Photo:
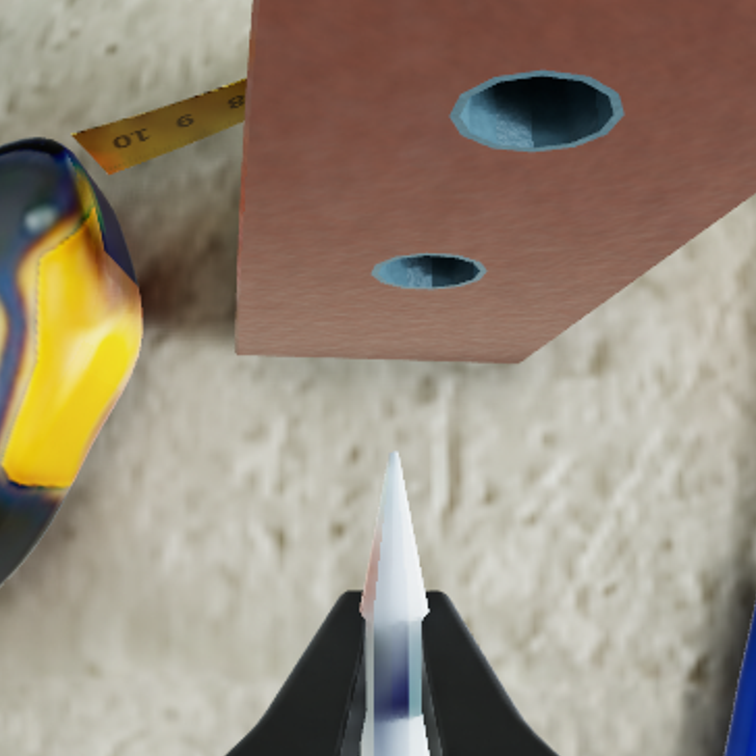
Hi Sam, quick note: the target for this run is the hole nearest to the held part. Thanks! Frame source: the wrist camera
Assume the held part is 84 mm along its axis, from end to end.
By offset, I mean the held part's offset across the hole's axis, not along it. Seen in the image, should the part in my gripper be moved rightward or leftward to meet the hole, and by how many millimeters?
Rightward, 4.4 mm

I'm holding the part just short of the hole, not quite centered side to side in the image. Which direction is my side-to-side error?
Leftward.

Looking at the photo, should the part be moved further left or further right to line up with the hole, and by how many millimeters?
Further right, 4.4 mm

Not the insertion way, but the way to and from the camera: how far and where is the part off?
7.4 mm too close to the camera

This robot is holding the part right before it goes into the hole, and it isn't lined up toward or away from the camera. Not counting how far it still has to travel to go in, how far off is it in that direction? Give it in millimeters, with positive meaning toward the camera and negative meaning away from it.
+7.4 mm

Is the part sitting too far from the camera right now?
No
